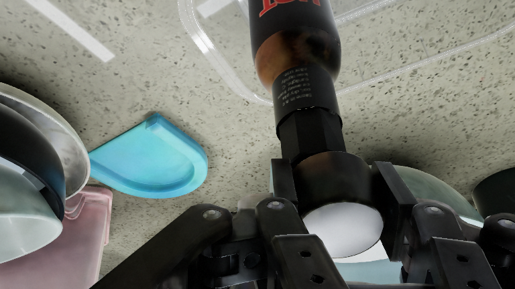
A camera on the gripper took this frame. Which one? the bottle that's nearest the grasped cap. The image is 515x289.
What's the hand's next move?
Swing the grasped cap's tail end 13° away from the camera, pivoting on its leading end. Shift the grasped cap 4.6 mm left and 2.4 mm away from the camera. Then slide it straight on.
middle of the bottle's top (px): (316, 169)
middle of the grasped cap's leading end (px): (329, 182)
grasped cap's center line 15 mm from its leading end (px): (335, 211)
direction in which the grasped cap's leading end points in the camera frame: [0.00, -0.64, 0.77]
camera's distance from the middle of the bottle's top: 18.0 cm
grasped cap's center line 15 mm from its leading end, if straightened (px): (335, 216)
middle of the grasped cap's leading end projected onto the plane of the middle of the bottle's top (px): (326, 164)
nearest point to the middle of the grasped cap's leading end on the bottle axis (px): (319, 187)
